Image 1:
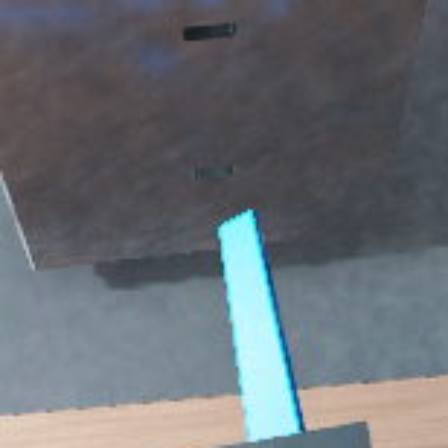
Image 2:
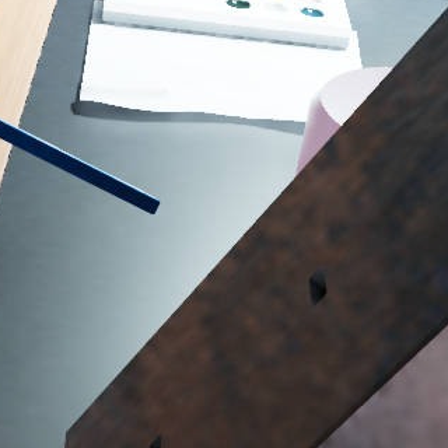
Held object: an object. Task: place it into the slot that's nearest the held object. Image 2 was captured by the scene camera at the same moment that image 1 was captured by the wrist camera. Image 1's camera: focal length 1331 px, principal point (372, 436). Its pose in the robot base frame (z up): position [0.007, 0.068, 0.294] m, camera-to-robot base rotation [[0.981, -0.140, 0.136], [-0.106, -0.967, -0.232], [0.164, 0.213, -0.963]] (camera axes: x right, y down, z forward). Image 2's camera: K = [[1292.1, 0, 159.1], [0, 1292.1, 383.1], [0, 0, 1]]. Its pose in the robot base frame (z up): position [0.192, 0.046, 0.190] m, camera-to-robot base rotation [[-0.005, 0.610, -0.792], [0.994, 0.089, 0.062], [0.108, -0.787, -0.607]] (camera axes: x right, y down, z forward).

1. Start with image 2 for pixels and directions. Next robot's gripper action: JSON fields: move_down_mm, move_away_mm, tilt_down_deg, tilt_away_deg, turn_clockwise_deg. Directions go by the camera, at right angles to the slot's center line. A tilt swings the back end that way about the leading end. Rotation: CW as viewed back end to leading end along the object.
{"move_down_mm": -3.4, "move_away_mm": -1.5, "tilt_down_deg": -6, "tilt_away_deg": -1, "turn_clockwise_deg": 26}
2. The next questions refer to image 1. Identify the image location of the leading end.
(237, 216)
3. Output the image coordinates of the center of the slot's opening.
(209, 32)
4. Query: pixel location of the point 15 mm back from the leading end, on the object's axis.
(254, 311)
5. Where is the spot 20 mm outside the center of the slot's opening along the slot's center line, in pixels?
(228, 147)
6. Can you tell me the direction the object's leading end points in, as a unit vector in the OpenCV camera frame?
[-0.19, -0.97, 0.18]
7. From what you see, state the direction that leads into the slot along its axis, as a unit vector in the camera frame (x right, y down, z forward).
[-0.17, -0.94, 0.28]
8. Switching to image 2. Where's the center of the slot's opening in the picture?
(317, 286)
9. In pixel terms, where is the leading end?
(153, 206)
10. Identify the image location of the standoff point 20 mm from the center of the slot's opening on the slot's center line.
(218, 221)
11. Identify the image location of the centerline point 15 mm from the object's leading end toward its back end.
(67, 162)
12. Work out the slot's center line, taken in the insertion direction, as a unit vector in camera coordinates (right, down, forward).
[0.81, 0.47, 0.36]
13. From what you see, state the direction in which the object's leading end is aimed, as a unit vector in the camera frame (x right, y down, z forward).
[0.86, 0.39, 0.32]
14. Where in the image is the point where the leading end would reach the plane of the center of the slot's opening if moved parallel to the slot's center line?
(302, 301)
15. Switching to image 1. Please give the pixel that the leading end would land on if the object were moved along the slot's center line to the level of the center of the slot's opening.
(210, 46)
